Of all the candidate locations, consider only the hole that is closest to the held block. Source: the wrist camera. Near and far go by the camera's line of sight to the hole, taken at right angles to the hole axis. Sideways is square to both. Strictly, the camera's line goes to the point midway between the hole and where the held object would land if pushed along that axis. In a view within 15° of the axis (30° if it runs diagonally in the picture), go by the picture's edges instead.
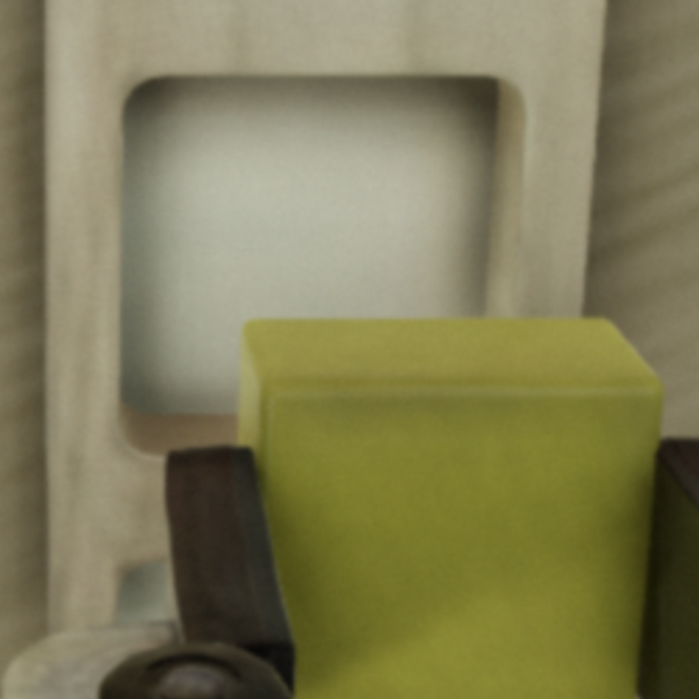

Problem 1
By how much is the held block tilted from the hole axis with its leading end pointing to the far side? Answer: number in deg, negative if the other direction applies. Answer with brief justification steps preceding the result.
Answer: If it were straight, the held block would be seen about 26° from end-on
It's seen about 25° from end-on
Its tail end leans 26 - 25 = 1° to the near side, so its leading end points to the far side
=> 1
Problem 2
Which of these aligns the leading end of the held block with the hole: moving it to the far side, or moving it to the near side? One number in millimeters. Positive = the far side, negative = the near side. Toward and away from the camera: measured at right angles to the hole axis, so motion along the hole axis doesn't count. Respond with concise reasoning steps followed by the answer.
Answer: Leading end at (416, 484), hole at (319, 270)
Gap along the axis ≈ 30.2 mm
Pushed straight in, it lands at (359, 364)
Its miss has a component of 102.2 px to the far side
Scale that way ≈ 9.39 px/mm
Offset = 102.2 / 9.39 = 10.9 mm
=> -10.9
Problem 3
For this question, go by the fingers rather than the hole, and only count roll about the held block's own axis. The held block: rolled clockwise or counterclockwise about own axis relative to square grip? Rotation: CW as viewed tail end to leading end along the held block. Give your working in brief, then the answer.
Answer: Across its leading end, its midline runs from (234, 485) to (597, 483)
Square in the fingers, that would run from (234, 490) to (597, 478)
So it's rolled about 2° clockwise
=> clockwise
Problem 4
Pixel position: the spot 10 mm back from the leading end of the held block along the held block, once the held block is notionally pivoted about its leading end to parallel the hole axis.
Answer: (440, 532)
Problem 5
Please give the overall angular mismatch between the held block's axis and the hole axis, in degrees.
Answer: 1
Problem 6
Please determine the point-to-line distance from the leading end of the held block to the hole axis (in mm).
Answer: 10.9
